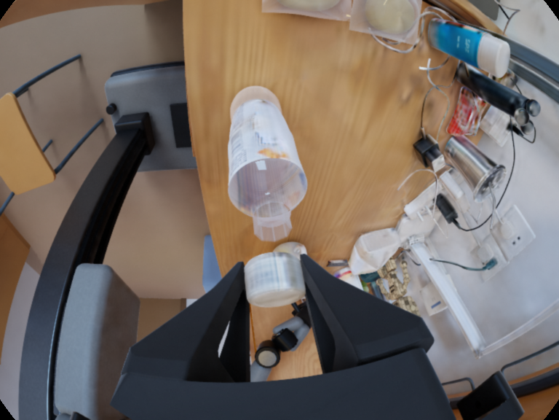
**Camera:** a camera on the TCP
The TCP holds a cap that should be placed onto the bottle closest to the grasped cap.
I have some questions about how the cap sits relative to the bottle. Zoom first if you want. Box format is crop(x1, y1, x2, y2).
crop(170, 180, 360, 370)
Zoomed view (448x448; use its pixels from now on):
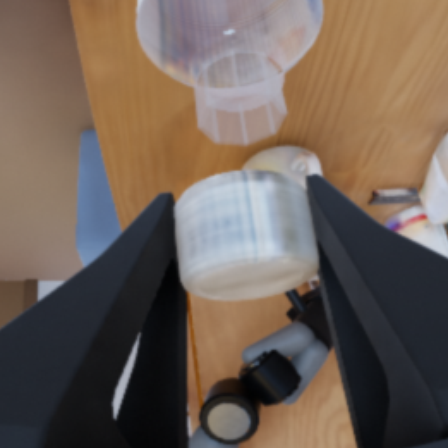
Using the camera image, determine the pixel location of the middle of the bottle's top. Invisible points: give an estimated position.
(242, 120)
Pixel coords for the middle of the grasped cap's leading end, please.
(239, 199)
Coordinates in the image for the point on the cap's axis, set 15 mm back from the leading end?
(248, 262)
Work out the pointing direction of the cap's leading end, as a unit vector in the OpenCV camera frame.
[-0.14, -0.75, 0.64]
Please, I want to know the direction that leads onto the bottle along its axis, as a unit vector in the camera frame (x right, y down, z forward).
[-0.15, -0.73, 0.66]
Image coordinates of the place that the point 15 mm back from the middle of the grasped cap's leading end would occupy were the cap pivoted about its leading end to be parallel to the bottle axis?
(249, 261)
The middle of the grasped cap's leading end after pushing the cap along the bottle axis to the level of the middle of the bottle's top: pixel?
(225, 96)
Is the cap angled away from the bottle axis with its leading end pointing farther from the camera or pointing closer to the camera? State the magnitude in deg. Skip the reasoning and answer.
Closer, 1.4°
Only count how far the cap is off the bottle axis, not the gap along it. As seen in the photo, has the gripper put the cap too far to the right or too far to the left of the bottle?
It has put it too far to the left.
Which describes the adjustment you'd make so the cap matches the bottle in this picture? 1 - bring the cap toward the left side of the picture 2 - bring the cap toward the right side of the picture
2
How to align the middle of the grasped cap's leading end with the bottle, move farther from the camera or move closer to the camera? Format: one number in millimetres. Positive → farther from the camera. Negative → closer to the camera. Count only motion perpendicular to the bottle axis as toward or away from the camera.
+11.2
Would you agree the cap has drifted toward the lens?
Yes
